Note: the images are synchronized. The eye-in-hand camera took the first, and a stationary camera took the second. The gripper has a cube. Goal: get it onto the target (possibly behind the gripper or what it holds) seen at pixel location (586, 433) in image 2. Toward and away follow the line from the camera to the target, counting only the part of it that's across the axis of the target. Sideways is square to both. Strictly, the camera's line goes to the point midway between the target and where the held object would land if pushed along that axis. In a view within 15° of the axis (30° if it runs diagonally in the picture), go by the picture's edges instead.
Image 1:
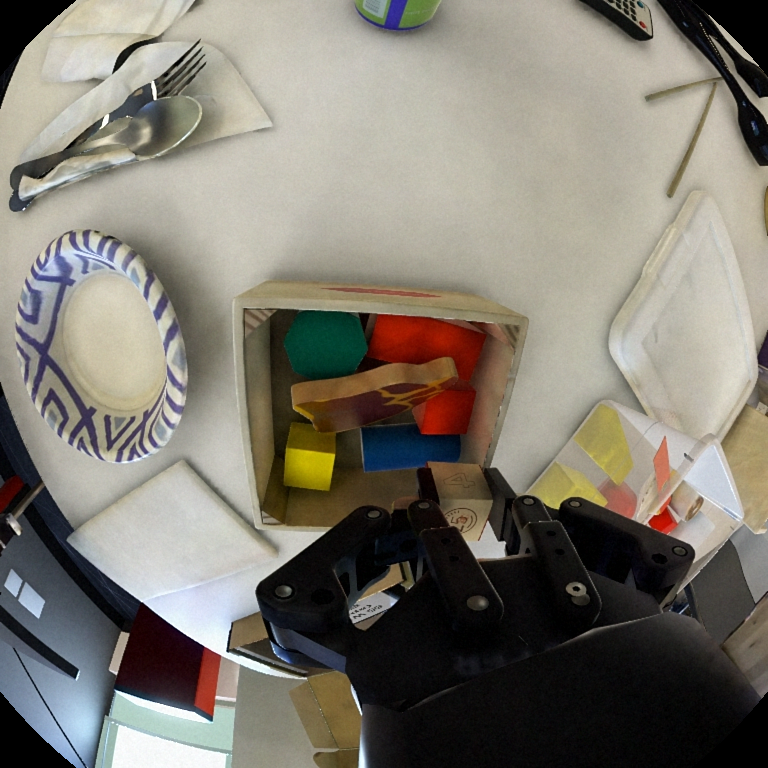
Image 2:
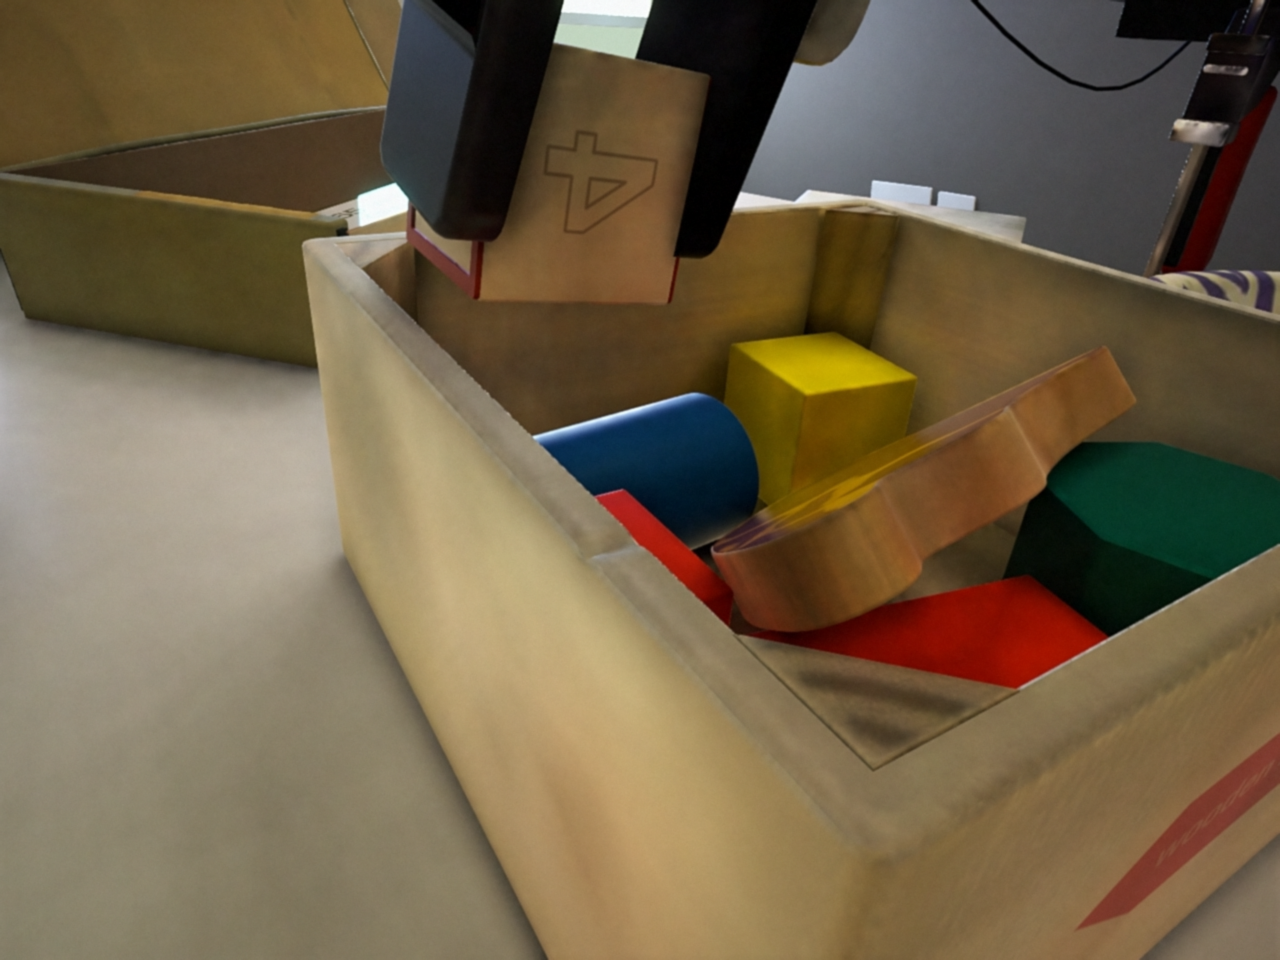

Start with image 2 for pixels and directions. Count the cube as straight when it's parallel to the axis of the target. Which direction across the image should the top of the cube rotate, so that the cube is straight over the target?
Left
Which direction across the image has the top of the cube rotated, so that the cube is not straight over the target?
Right
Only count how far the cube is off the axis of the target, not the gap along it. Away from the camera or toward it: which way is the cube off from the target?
toward
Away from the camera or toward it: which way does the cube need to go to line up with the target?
away
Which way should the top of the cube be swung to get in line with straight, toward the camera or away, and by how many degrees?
Toward the camera, 2°
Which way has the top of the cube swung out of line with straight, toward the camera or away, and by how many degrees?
Away from the camera, 2°
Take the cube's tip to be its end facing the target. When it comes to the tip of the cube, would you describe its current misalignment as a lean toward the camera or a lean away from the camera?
Toward
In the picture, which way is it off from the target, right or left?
left
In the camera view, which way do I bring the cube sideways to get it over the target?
To the right
